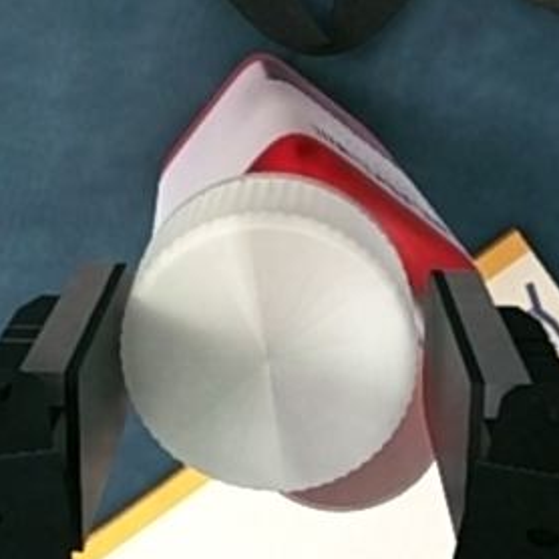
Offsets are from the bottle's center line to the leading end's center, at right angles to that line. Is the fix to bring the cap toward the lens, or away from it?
Away from the lens, 22.7 mm.
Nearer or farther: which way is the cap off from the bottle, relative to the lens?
Nearer
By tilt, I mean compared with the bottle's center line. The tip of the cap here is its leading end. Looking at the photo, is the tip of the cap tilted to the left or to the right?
To the right.
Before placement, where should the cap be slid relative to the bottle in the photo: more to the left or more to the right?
It should be slid more to the right.
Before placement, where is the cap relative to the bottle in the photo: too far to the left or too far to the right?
It's too far to the left.
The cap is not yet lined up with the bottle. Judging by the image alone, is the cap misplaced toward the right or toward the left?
Toward the left
